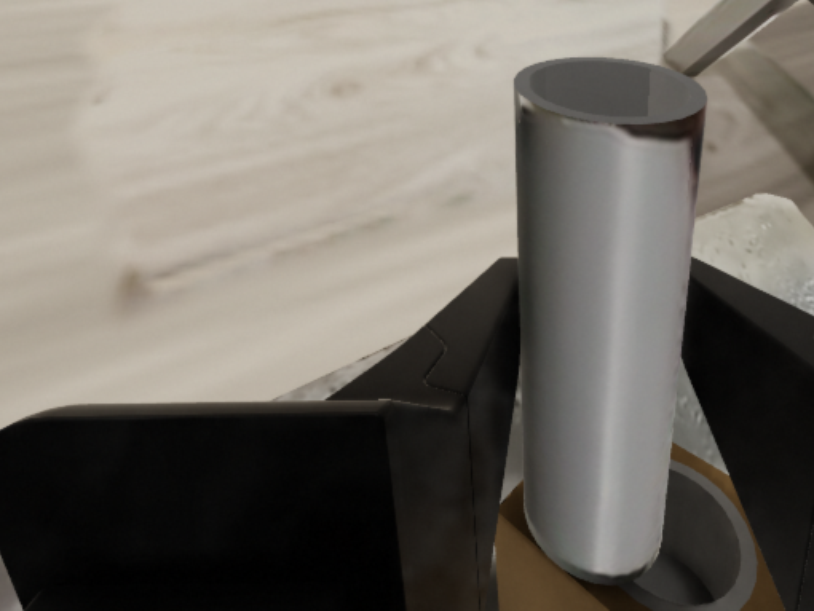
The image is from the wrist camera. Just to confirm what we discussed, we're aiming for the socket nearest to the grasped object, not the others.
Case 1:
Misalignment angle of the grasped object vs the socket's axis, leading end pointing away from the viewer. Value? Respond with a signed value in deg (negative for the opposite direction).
0

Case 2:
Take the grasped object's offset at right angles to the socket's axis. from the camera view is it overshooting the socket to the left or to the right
to the left

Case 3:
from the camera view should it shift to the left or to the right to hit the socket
to the right

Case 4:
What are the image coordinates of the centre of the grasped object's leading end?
(589, 514)

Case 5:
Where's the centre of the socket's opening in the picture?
(662, 525)

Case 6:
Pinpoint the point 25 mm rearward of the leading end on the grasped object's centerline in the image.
(592, 432)

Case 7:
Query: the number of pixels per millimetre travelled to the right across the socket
4.6

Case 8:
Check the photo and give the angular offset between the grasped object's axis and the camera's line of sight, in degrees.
36

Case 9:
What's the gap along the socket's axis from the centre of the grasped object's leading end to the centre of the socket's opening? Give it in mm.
1 mm

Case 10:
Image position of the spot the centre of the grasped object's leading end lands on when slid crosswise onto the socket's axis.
(663, 521)
